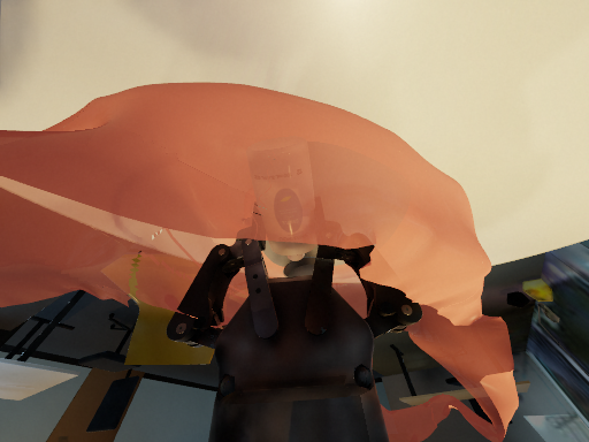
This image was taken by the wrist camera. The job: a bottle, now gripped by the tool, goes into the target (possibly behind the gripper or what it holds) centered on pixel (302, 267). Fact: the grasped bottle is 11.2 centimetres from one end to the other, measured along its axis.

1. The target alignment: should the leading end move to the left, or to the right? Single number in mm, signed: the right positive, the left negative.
+1

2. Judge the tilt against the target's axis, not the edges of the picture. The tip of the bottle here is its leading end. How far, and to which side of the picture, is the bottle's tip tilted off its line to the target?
9° to the left

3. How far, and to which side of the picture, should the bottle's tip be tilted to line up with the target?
9° to the right

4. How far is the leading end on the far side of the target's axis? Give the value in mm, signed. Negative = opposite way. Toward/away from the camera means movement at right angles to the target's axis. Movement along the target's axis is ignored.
-2
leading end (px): (295,254)
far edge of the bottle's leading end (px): (293,248)
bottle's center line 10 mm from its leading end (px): (294,247)
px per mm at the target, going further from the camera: 0.7
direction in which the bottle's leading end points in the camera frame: [0.13, 0.77, 0.63]
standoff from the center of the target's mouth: 26 mm
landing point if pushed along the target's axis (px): (302,268)
